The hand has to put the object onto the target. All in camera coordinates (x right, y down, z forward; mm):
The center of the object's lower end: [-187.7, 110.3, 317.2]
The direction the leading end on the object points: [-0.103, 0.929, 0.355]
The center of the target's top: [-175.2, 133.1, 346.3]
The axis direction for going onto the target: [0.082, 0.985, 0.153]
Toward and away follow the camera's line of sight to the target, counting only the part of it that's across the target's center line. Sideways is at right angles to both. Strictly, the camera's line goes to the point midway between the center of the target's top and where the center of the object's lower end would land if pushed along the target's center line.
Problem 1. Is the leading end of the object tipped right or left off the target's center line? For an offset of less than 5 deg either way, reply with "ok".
ok
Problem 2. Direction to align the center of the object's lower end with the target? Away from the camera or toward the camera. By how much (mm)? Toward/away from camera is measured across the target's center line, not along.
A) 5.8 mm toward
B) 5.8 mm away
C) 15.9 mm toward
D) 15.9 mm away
D
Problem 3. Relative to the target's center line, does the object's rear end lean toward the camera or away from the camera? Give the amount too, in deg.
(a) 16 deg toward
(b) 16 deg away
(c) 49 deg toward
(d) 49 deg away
a
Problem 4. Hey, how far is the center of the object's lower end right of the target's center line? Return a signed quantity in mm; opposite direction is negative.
-22.2
